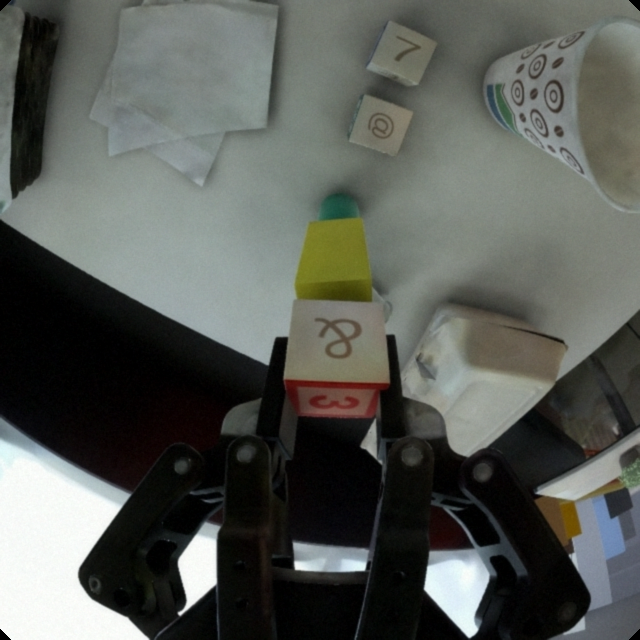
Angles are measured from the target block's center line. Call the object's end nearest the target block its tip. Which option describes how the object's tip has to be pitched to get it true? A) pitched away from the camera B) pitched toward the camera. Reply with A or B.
A
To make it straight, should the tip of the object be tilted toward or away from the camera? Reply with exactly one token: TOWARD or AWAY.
AWAY
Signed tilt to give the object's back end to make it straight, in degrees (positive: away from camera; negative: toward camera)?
-12°
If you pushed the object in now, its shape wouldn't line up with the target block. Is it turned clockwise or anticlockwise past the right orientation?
It's turned clockwise past it.
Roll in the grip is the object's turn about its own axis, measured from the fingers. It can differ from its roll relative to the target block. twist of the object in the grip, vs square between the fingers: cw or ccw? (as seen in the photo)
cw
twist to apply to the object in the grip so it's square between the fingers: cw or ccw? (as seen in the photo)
ccw
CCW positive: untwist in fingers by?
+7°
